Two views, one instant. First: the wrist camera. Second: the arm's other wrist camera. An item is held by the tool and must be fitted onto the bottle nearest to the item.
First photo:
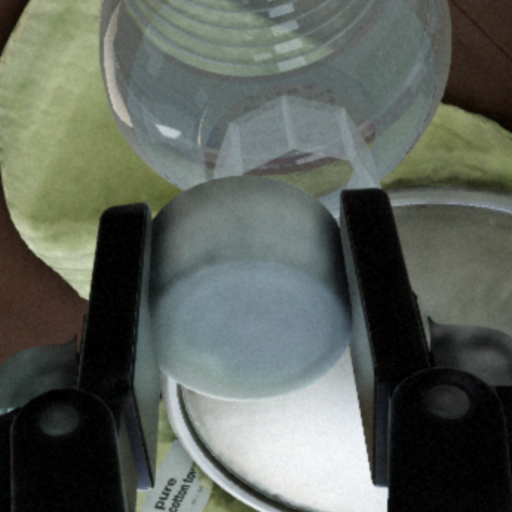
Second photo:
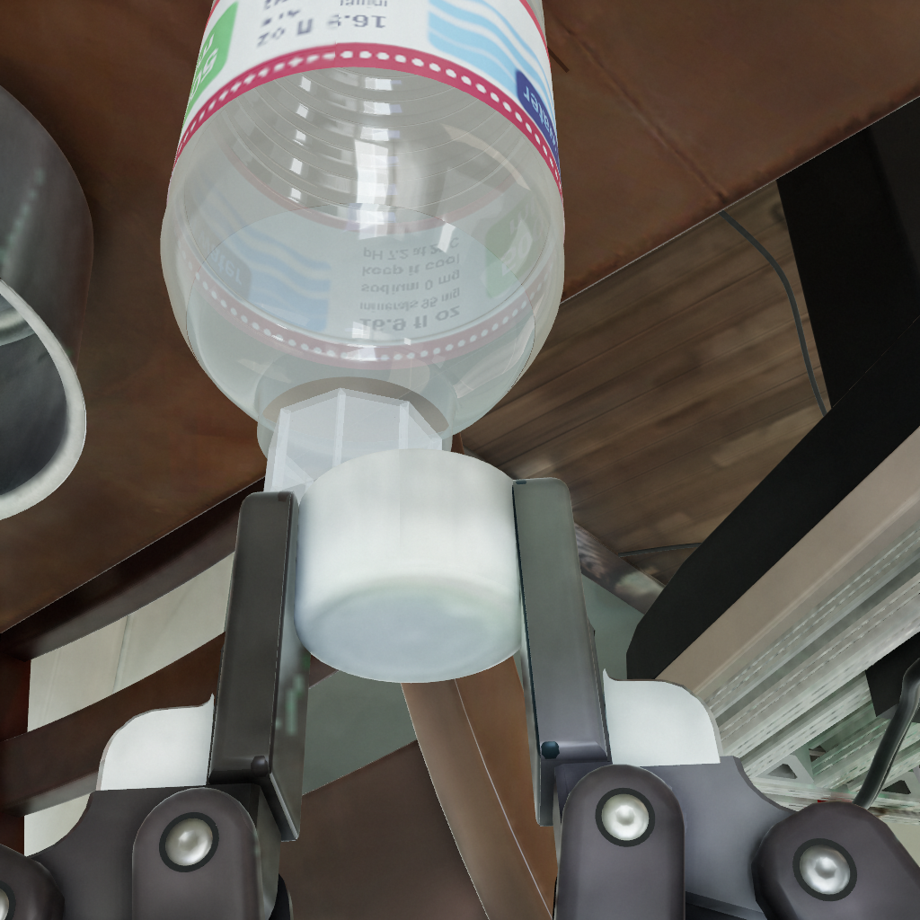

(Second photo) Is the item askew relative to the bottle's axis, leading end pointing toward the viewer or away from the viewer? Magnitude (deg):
1.1 degrees away

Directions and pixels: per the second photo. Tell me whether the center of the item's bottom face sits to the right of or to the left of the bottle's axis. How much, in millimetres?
8.5 mm right

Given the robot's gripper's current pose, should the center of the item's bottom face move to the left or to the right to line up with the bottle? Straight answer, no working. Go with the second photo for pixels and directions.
left

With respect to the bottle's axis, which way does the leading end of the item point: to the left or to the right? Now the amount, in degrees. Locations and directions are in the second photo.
1.5 degrees left

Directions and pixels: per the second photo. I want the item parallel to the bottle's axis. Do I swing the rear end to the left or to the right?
left

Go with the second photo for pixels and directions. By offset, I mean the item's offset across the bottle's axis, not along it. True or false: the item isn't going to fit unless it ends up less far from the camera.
False

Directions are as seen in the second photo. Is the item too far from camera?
No
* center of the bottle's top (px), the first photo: (300, 209)
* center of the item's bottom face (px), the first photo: (242, 254)
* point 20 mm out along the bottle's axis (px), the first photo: (316, 298)
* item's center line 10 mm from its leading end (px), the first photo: (244, 300)
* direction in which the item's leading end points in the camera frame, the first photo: [0.06, -0.58, 0.81]
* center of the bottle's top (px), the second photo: (349, 519)
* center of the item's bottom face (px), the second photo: (413, 518)
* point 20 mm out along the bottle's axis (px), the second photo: (340, 654)
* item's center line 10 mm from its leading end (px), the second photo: (414, 584)
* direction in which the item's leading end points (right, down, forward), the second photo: [-0.03, -0.79, 0.61]
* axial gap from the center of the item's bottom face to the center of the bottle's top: 3.3 mm
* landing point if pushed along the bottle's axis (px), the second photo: (414, 496)
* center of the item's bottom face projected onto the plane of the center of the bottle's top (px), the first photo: (241, 240)
